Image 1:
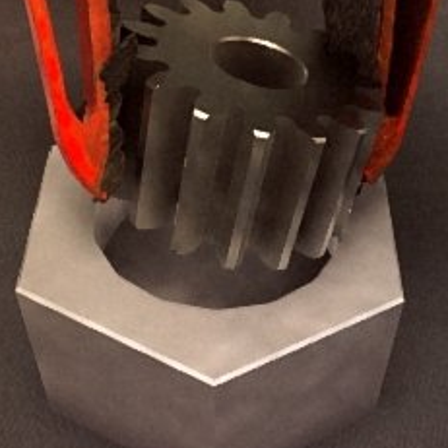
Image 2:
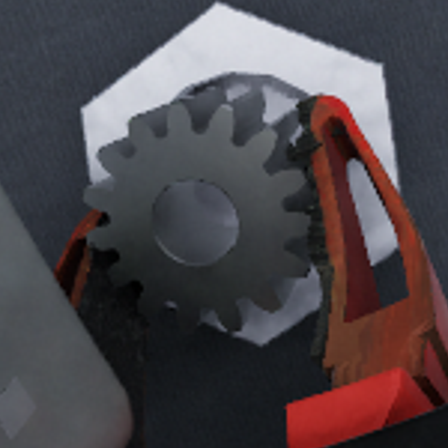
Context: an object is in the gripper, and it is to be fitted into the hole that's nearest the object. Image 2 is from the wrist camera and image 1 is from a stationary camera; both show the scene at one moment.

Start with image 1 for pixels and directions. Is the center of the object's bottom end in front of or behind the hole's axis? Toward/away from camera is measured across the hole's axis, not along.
Behind
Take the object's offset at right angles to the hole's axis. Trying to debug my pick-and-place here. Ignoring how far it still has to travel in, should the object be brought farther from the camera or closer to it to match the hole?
Closer
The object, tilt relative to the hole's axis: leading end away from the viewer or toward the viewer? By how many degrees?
5.3° toward
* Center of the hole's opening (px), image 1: x=219, y=218
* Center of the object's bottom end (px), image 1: x=230, y=192
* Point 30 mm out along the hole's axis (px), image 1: x=218, y=70
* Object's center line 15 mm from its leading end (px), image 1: x=246, y=119
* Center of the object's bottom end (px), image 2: x=231, y=190
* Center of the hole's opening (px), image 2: x=241, y=177
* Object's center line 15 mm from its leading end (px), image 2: x=210, y=208
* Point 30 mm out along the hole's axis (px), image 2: x=226, y=195
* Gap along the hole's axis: 4.5 mm
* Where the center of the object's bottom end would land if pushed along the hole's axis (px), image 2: x=233, y=187
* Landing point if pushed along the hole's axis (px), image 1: x=229, y=211
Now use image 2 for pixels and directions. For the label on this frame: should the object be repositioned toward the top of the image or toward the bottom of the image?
Top
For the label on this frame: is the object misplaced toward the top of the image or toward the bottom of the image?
Bottom
